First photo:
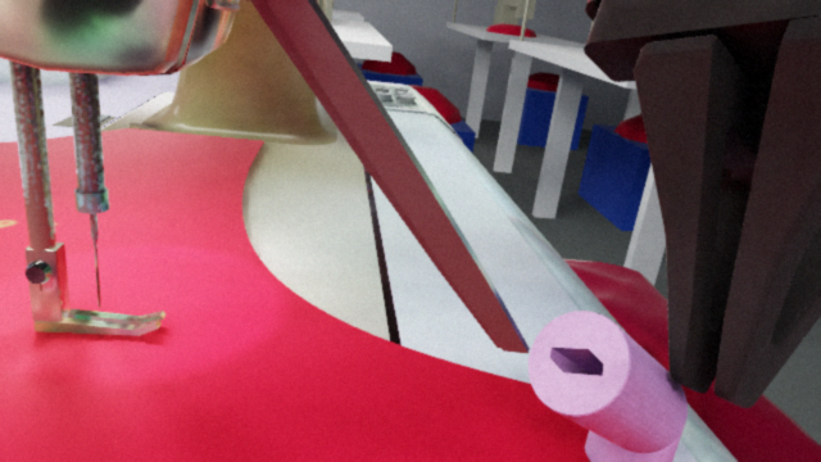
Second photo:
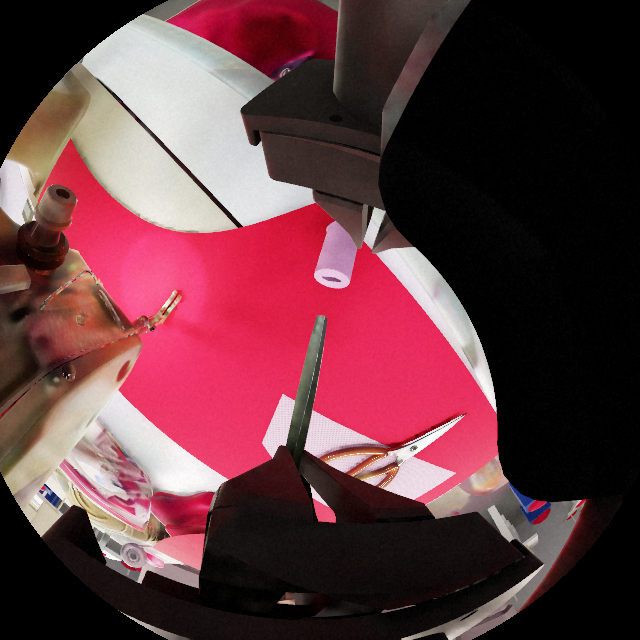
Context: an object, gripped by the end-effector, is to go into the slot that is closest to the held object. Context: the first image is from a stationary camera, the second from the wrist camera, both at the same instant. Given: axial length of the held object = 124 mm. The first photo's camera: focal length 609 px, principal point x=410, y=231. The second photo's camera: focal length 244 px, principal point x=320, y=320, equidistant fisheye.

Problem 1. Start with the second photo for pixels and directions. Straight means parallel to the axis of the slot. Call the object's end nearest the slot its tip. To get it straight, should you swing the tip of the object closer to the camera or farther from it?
closer

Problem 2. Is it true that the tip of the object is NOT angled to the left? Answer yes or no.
no

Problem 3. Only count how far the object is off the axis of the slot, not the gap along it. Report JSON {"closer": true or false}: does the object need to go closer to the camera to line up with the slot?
{"closer": true}

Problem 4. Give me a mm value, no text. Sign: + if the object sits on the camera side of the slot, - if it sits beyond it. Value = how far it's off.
-5.0

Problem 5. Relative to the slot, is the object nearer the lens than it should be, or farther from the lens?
Farther
